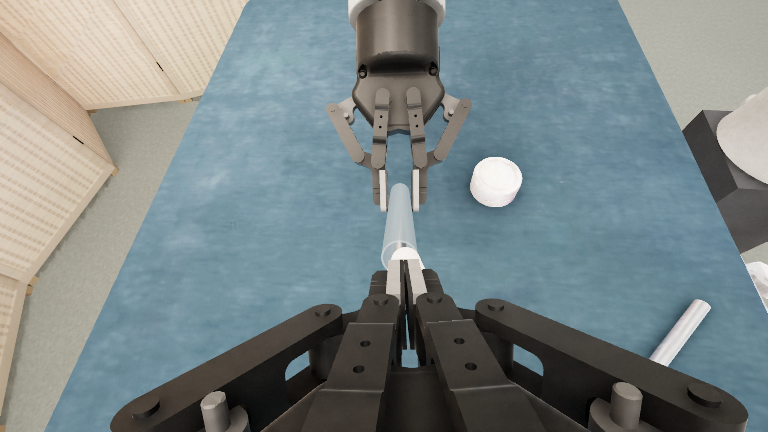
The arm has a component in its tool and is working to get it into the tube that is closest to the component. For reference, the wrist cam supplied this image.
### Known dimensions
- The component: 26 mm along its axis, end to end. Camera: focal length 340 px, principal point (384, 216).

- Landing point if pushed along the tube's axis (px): (405, 252)
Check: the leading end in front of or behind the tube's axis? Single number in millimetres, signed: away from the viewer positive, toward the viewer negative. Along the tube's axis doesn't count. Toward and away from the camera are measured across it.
-3.1
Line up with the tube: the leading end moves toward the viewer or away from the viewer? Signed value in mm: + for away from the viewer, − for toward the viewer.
3.1
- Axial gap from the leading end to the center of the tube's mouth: 10.6 mm
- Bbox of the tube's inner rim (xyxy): [383, 242, 415, 273]
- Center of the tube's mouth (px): (399, 258)
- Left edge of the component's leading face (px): (391, 260)
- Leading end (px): (405, 259)
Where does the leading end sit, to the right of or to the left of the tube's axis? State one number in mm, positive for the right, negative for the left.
3.3
